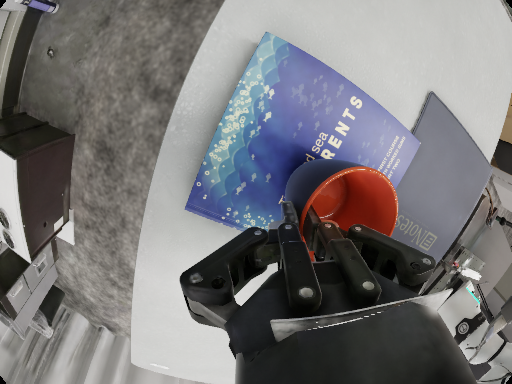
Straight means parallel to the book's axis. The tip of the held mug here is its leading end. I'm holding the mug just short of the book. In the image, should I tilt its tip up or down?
Up
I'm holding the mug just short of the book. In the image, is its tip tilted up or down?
Down
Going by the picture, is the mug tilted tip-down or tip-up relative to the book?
tip-down
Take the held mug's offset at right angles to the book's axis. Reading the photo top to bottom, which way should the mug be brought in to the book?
Toward the top
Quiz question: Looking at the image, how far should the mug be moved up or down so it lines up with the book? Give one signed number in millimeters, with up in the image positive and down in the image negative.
+20 mm
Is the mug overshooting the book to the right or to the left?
left
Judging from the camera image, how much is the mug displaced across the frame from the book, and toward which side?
4 mm toward the left
